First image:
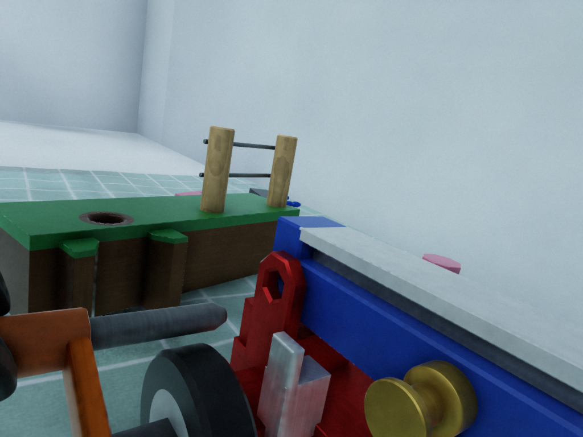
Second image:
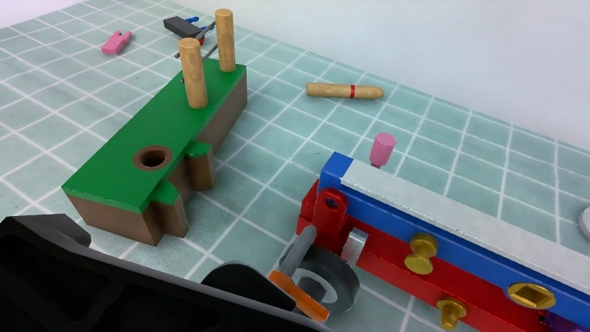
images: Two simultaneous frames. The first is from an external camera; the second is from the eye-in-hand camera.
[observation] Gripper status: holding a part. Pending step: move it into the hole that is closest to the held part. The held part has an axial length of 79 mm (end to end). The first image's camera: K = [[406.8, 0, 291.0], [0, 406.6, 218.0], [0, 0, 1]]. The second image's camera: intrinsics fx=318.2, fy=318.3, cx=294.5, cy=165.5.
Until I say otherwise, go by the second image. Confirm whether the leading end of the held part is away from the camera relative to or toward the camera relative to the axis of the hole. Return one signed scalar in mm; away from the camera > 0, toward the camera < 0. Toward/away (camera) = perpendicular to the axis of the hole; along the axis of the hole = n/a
+10
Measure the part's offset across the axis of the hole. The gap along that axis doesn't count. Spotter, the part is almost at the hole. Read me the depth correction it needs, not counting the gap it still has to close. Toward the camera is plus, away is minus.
+10 mm
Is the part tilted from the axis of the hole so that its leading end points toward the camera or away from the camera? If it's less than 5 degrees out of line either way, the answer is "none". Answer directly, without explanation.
none
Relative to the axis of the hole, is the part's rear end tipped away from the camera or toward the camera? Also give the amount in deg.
1 degree toward
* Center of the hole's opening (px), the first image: (272, 285)
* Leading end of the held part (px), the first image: (224, 314)
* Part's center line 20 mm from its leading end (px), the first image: (156, 324)
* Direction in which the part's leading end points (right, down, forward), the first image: [0.78, 0.01, 0.62]
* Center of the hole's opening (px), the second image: (330, 205)
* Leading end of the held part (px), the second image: (313, 227)
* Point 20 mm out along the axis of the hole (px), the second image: (315, 229)
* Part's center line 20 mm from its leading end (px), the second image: (297, 253)
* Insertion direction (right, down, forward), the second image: [0.48, -0.60, 0.64]
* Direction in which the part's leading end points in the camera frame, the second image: [0.47, -0.59, 0.66]
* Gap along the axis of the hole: 13 mm
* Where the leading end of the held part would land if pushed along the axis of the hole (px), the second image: (322, 212)
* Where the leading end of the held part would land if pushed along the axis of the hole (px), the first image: (261, 308)
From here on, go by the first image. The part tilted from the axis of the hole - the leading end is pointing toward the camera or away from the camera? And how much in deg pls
1 degree away
